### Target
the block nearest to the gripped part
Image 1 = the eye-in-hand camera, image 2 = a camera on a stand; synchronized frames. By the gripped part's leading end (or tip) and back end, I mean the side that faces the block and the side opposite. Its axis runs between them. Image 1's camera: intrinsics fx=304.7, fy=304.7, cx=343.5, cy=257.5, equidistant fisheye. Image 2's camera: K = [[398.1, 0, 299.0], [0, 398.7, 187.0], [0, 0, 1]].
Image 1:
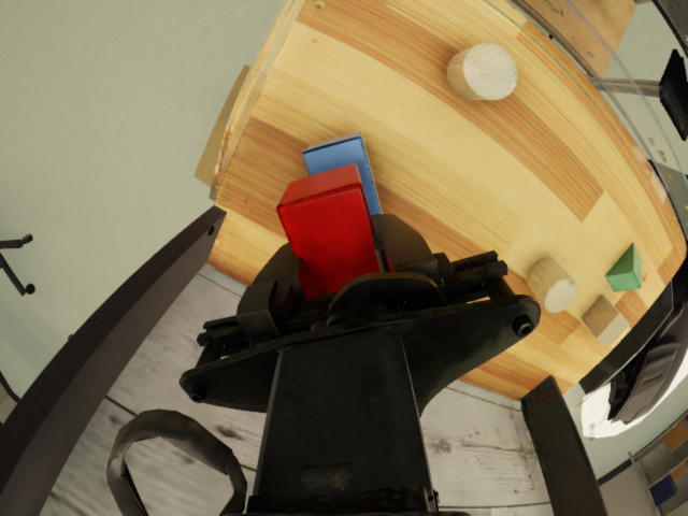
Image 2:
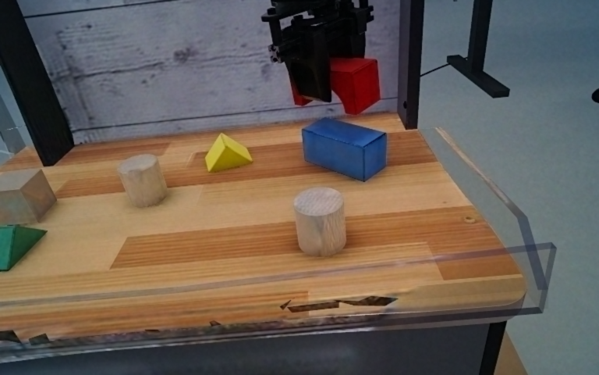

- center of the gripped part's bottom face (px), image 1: x=342, y=236
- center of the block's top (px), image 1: x=347, y=203
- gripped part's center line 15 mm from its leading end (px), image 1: x=342, y=253
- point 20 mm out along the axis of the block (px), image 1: x=345, y=217
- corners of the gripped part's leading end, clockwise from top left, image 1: x=287, y=182, x=356, y=162, x=388, y=282, x=330, y=296
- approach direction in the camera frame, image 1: [0.06, -0.48, 0.88]
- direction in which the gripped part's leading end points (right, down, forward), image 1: [-0.02, -0.51, 0.86]
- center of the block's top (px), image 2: x=342, y=130
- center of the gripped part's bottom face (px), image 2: x=336, y=102
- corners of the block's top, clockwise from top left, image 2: x=300, y=128, x=324, y=116, x=388, y=132, x=363, y=147
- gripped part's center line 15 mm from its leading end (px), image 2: x=333, y=82
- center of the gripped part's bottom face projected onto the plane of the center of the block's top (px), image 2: x=337, y=126
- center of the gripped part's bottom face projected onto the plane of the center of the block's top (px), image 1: x=344, y=220
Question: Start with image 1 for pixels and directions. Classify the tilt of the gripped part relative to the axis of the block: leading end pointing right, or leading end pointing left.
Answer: left
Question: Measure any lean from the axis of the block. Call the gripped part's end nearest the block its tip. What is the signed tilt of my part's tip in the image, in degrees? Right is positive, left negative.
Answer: -4.8°
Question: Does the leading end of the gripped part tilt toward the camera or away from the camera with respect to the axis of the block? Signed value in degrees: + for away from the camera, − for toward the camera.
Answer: -1.2
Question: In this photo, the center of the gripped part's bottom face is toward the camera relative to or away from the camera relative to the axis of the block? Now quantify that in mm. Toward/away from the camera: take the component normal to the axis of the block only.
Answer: 9.3 mm away
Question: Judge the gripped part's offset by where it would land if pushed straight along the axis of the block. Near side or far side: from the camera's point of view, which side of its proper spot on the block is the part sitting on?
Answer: Far side
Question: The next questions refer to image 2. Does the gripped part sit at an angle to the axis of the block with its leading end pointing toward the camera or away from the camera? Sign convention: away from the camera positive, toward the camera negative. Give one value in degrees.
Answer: 1.0
